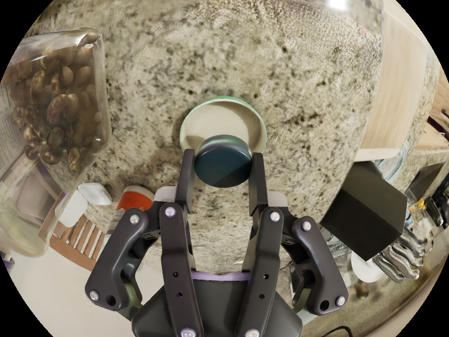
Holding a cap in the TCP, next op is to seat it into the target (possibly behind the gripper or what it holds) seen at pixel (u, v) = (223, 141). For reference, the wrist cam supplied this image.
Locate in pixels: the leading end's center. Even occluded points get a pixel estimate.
(223, 157)

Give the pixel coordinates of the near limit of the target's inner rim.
(222, 101)

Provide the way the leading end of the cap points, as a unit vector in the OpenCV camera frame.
[-0.02, -0.71, 0.70]

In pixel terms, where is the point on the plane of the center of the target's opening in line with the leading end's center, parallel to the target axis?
(223, 141)

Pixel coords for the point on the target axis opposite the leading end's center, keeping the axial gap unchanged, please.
(223, 157)

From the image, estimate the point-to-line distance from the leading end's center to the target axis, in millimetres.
0.1 mm
